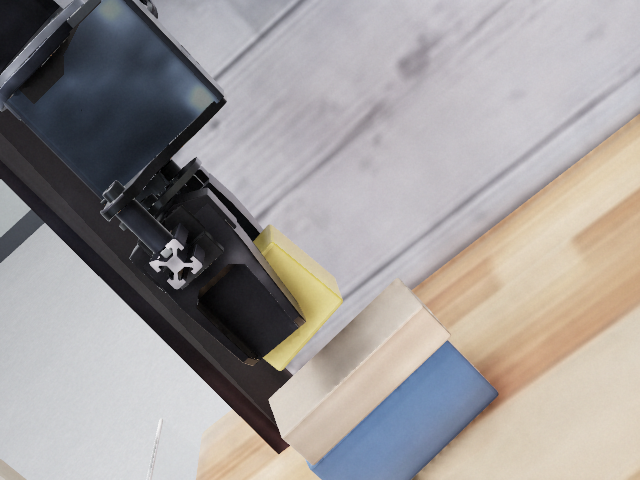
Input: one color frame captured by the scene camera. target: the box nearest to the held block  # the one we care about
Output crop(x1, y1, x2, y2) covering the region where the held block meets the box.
crop(230, 220, 490, 480)
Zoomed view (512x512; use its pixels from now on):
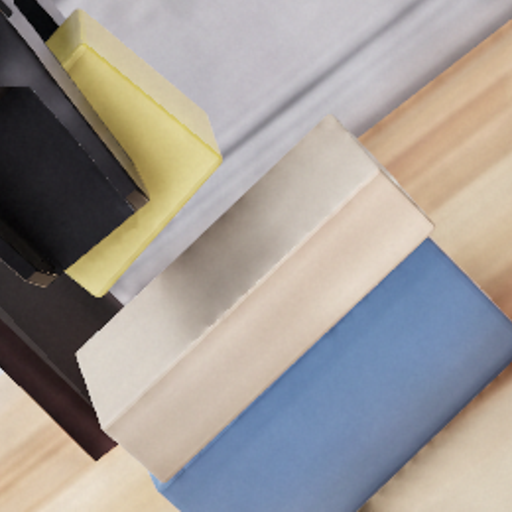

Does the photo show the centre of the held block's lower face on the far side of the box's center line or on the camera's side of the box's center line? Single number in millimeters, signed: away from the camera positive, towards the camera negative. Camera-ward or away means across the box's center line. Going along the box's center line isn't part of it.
0.2

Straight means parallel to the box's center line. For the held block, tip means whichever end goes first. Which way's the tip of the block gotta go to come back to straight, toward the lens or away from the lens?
Away

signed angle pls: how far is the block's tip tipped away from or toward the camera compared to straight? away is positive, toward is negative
-8°

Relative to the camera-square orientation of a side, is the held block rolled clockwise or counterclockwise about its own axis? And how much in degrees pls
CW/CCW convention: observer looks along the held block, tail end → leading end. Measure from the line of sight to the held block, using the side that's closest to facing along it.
Clockwise, 11°

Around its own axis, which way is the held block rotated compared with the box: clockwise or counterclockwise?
Clockwise

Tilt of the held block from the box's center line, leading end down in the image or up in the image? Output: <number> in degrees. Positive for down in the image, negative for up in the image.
-5
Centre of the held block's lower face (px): (157, 205)
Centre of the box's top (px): (218, 264)
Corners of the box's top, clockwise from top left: (73, 353), (329, 109), (378, 166), (100, 430)
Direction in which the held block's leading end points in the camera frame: [0.75, 0.63, 0.20]
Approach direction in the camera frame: [0.66, 0.67, 0.33]
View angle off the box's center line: 65°
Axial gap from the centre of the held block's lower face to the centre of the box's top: 14.8 mm
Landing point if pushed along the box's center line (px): (218, 264)
